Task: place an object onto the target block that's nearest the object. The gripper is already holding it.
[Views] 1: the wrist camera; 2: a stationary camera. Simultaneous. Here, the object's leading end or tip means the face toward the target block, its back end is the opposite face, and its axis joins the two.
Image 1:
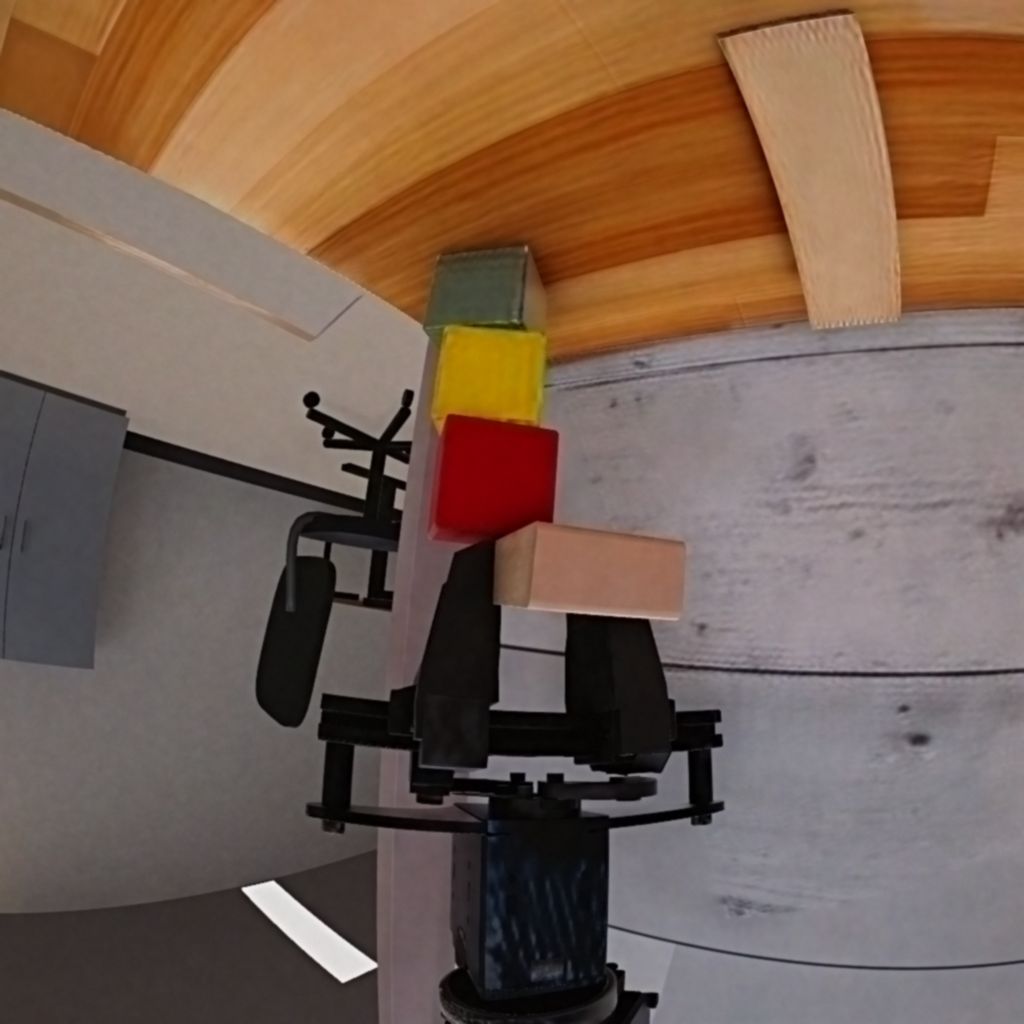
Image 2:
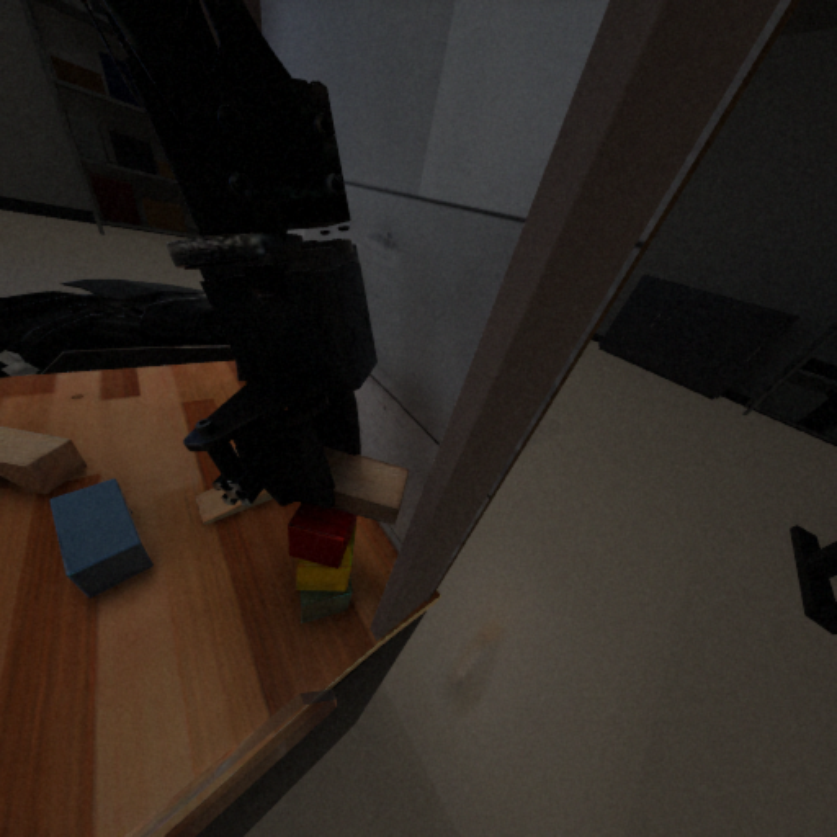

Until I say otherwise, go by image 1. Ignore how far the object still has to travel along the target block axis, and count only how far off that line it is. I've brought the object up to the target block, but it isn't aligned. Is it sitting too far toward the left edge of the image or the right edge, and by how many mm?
The right edge, 15.3 mm
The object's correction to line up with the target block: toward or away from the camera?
Away
